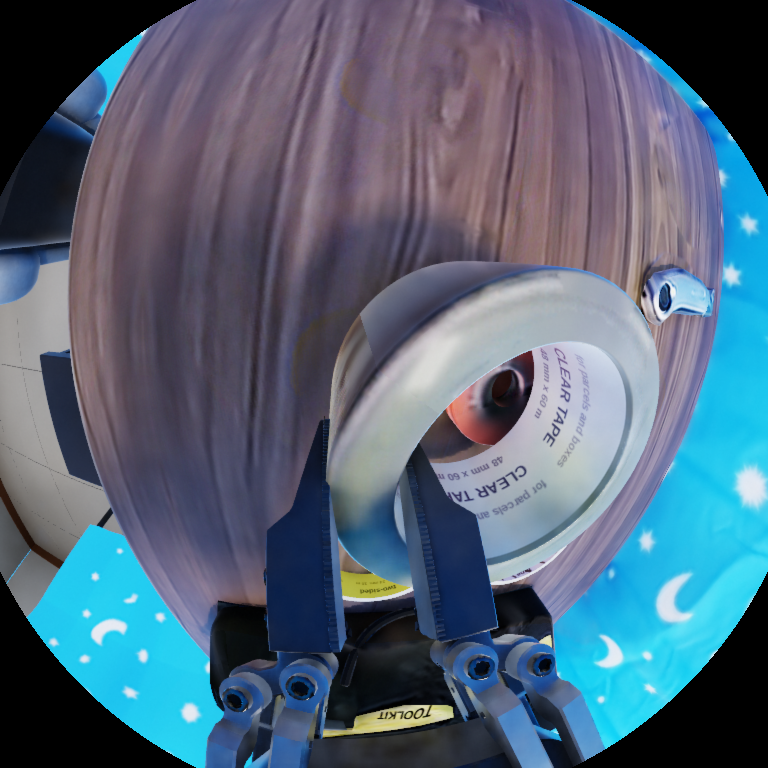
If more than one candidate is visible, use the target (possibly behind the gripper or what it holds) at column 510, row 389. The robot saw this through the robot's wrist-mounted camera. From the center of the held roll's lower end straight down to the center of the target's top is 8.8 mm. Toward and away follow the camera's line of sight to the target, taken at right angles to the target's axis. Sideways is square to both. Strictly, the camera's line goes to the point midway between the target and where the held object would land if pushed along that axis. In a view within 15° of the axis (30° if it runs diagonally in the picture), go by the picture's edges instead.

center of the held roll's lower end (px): (460, 391)
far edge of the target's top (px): (543, 418)
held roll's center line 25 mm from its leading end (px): (483, 418)
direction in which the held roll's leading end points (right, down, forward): [-0.13, -0.39, 0.91]
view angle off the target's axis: 37.8°
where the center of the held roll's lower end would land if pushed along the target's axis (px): (453, 385)
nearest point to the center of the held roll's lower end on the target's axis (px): (518, 395)
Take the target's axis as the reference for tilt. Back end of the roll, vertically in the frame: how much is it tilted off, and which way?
3.3°, down
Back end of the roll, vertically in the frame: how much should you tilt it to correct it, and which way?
3.3°, up
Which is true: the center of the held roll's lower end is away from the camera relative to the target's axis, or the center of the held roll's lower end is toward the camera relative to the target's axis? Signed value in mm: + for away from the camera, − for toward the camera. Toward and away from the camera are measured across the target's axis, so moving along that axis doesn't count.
-29.2
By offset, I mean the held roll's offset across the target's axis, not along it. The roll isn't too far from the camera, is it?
No, it isn't.
